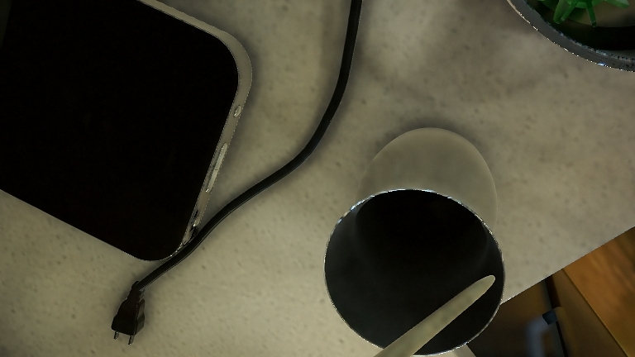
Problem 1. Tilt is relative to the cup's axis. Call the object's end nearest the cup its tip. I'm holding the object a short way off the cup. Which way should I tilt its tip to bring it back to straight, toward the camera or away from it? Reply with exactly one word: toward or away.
toward
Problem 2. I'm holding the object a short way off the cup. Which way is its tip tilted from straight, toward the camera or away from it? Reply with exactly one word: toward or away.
away
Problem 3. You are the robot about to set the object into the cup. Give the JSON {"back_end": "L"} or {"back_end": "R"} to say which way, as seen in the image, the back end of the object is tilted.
{"back_end": "L"}
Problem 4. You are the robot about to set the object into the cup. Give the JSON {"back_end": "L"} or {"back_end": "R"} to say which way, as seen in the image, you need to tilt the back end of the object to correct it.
{"back_end": "R"}
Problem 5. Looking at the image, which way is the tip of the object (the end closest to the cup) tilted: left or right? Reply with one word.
right
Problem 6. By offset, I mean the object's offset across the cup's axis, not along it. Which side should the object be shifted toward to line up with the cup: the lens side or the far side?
the far side
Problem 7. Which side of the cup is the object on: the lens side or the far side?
the lens side
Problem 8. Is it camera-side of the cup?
Yes.
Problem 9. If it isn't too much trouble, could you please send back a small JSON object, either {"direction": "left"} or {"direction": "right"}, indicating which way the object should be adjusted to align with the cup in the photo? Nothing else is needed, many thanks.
{"direction": "left"}
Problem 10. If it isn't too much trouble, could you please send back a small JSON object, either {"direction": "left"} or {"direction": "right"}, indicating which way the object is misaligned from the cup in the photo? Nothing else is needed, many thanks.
{"direction": "right"}
